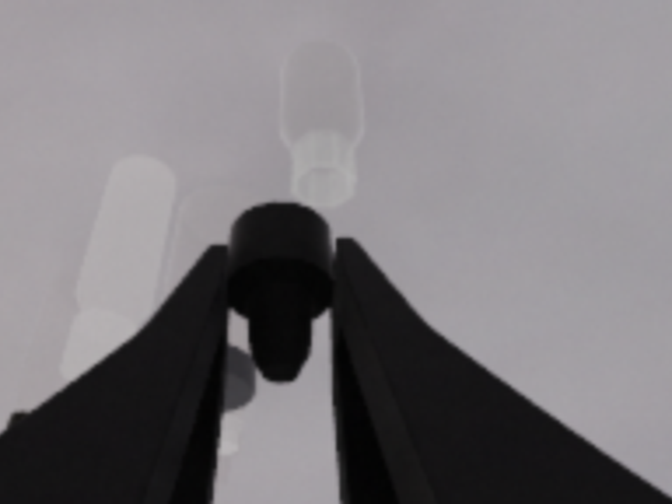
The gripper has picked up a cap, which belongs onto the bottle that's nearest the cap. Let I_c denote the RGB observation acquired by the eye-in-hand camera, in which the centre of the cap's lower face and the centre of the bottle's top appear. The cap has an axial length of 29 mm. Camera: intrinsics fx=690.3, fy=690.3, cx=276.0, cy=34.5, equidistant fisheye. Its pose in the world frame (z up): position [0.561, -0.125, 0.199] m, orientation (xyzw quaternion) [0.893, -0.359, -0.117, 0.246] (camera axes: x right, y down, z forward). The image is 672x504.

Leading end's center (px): (280, 238)
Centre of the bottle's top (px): (323, 186)
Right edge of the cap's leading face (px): (331, 237)
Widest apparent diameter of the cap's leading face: 103 px
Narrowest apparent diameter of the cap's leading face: 70 px
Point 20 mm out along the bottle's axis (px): (325, 259)
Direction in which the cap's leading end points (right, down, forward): [0.02, -0.48, 0.88]
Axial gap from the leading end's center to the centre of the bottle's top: 0.0216 m
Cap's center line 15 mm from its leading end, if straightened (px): (277, 305)
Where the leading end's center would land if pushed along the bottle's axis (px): (283, 158)
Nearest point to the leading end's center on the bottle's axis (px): (325, 265)
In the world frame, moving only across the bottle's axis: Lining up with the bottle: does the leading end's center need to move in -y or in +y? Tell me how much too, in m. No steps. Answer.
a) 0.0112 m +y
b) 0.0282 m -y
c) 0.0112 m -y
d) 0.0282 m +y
c
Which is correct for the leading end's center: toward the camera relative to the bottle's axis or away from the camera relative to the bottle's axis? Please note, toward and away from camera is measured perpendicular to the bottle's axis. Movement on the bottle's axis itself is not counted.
Toward
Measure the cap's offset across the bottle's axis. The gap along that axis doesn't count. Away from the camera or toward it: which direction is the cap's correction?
Away from the camera.
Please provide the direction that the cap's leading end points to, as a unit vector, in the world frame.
[-0.05, -0.03, -1.00]
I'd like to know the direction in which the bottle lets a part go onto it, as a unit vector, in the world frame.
[0.00, 0.00, -1.00]
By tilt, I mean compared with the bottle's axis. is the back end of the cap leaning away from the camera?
no
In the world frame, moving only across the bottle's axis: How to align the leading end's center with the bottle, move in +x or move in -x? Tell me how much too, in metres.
0.0007 m +x
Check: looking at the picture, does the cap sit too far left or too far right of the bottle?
Too far left
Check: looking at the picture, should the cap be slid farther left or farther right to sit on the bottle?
Farther right
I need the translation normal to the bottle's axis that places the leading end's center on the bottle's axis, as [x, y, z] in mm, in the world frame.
[0.7, -11.2, 0.0]
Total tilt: 3°
